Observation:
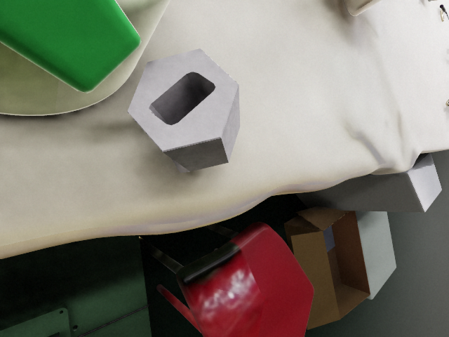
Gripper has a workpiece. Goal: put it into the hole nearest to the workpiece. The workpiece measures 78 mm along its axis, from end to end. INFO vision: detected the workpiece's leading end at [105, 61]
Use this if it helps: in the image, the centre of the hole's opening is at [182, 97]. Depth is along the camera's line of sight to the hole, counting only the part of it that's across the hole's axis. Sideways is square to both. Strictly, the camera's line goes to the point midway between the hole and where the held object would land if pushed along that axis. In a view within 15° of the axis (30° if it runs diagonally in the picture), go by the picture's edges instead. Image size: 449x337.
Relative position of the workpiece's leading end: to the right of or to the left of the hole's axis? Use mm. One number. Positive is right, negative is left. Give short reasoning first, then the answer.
Leading end at [105, 61], hole at [182, 97]
Gap along the axis ≈ 28.0 mm
Pushed straight in, it lands at [149, 109]
Its miss has a component of 33.0 px left
Scale that way ≈ 2.55 px/mm
Offset = 33.0 / 2.55 = 12.9 mm
So: -12.9
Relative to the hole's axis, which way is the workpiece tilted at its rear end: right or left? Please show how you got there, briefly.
Leading end at [105, 61]
10 mm back along its center line: [74, 33]
If it were straight, that would be at [77, 31]
The difference has a component of 3.2 px left
At about 4.54 px/mm, that's 3.2 / 4.54 = 0.7 mm
Its rear end leans asin(0.7 / 10) = 4° that way, so its leading end points right
So: Left
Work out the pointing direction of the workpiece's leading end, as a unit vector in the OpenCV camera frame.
[0.15, 0.15, 0.98]
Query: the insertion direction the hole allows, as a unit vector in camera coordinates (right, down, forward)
[0.08, 0.18, 0.98]
